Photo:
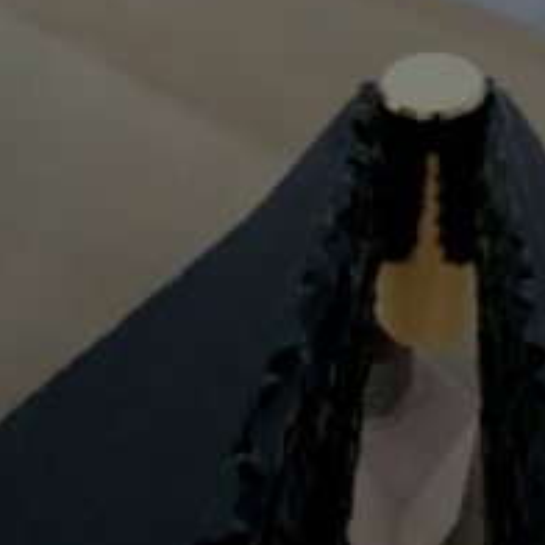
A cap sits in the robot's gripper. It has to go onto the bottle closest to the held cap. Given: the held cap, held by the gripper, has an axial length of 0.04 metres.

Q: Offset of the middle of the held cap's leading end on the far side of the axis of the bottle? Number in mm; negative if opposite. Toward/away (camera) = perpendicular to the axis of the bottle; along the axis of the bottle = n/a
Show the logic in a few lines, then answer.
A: Leading end at (428, 297), bottle at (382, 342)
Gap along the axis ≈ 10.2 mm
Pushed straight on, it lands at (421, 343)
Its miss has a component of 3.1 px further from the camera
Scale that way ≈ 6.21 px/mm
Offset = 3.1 / 6.21 = 0.5 mm
So: 0.5

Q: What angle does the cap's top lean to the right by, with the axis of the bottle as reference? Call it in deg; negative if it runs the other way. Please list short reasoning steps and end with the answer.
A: Leading end at (428, 297)
30 mm back along its center line: (431, 138)
If it were straight, that would be at (451, 140)
The difference has a component of 20.0 px to the left
At about 7.3 px/mm, that's 20.0 / 7.3 = 2.7 mm
Its top leans asin(2.7 / 30) = 5° that way, so its leading end points to the right
So: -5
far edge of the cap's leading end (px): (432, 253)
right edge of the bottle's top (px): (414, 346)
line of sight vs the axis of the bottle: 35°
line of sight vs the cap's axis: 38°
